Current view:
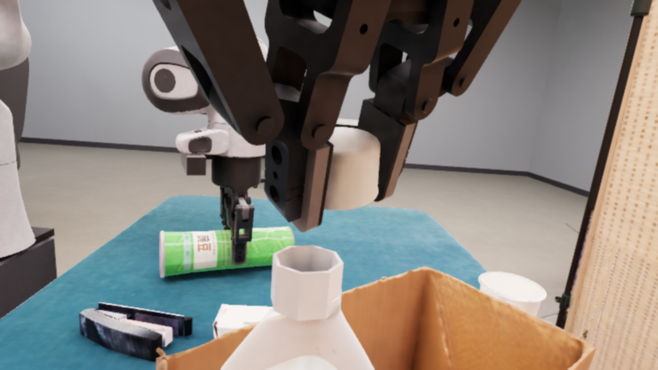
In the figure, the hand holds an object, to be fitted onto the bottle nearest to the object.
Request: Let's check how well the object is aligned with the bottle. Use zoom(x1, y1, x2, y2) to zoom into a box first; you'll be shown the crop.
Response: zoom(210, 110, 430, 330)
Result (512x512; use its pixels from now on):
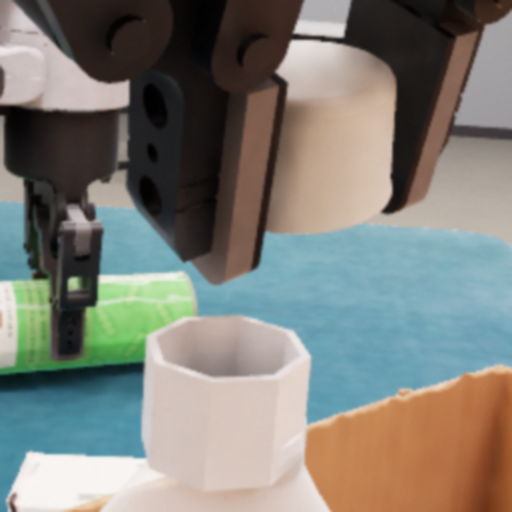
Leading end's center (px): (295, 186)
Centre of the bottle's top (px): (227, 345)
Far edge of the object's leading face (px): (295, 146)
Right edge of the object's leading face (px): (391, 188)
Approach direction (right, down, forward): [-0.08, 0.97, 0.22]
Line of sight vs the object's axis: 63°
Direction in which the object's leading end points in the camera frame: [0.00, 0.89, 0.45]
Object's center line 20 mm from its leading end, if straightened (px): (306, 69)
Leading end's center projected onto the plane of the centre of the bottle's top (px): (284, 314)
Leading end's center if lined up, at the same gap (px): (238, 205)
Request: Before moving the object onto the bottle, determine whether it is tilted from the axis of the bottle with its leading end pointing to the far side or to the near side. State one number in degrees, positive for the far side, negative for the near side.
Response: +14
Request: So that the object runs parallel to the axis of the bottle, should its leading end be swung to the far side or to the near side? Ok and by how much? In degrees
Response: Near side, 14°
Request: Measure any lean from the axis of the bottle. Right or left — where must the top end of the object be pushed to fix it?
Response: It must be pushed to the right.
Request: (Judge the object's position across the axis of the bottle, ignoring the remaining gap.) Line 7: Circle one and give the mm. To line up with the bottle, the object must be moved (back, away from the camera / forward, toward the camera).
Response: Forward, toward the camera, 15 mm
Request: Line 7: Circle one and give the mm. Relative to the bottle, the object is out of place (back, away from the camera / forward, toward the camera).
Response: Back, away from the camera, 15 mm
